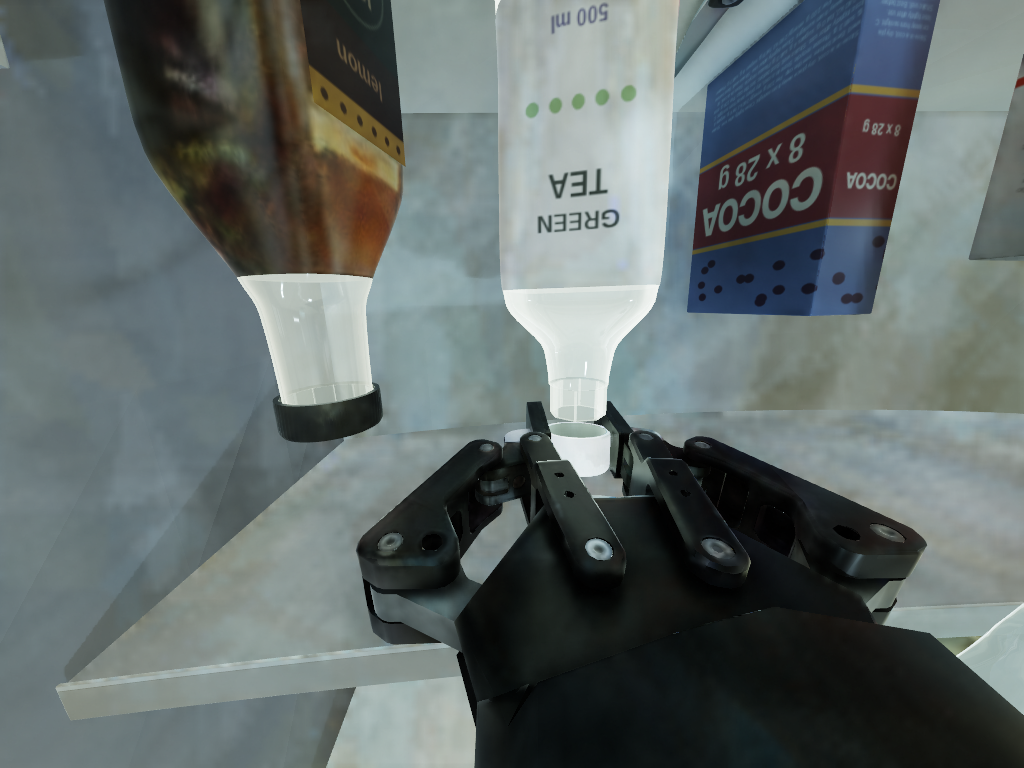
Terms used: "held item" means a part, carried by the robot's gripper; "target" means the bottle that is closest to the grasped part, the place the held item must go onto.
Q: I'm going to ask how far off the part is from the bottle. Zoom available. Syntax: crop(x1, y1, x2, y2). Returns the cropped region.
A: crop(520, 390, 630, 500)
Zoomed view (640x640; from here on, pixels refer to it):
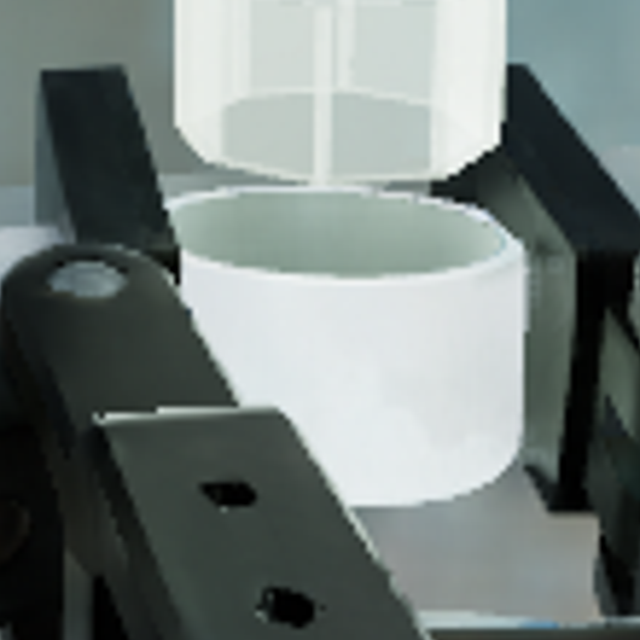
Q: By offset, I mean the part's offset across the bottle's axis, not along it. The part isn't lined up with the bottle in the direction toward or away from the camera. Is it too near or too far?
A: Too near
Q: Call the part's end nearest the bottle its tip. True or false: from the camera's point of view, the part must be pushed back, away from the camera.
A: True
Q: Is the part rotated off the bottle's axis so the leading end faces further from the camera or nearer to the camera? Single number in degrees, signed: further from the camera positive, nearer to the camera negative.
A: 7
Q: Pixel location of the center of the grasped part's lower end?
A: x=325, y=230
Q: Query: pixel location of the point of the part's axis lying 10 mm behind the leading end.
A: x=323, y=353
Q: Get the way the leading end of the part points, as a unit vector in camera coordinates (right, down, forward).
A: [-0.01, -0.99, -0.12]
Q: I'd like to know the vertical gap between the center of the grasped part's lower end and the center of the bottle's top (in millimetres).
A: 7 mm
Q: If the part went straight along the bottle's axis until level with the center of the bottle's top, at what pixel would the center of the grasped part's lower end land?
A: x=328, y=141
